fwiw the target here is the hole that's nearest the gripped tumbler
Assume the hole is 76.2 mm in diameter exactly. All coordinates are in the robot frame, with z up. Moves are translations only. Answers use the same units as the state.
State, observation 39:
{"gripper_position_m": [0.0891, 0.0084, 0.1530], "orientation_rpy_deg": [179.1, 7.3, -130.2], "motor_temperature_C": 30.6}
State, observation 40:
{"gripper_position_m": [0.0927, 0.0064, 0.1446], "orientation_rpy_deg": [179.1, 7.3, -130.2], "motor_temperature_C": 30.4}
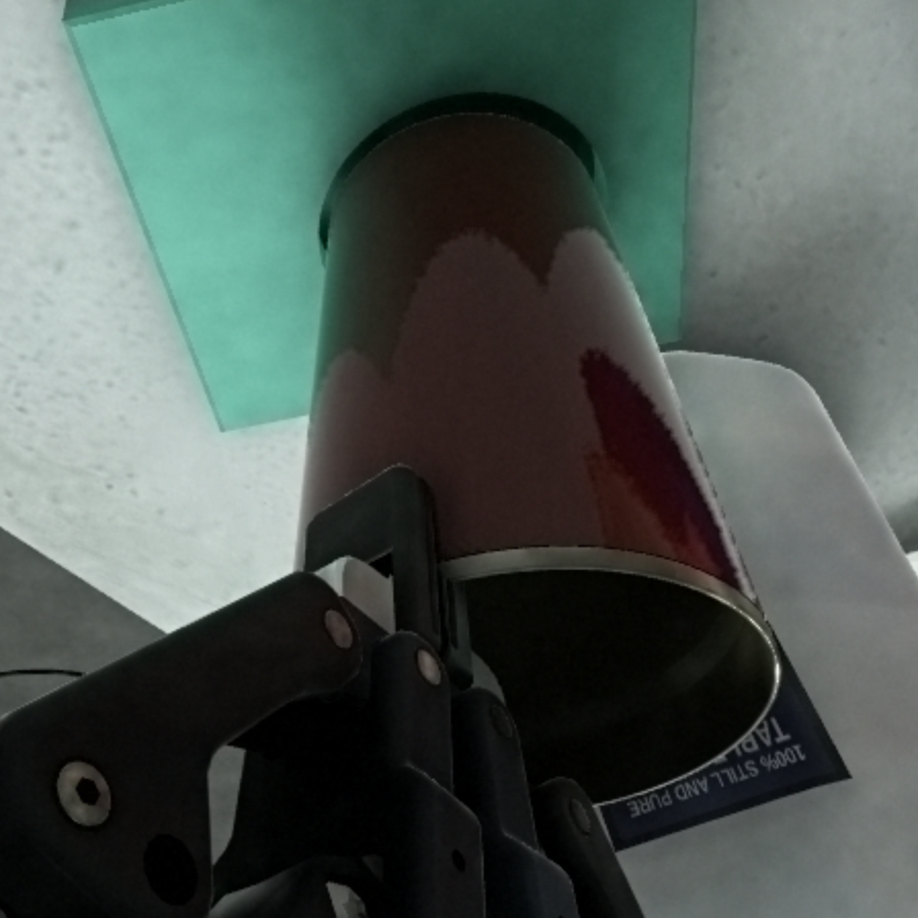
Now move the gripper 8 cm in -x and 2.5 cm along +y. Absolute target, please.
[0.0127, 0.0314, 0.1446]

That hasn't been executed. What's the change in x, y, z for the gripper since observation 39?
[0.0036, -0.0020, -0.0084]
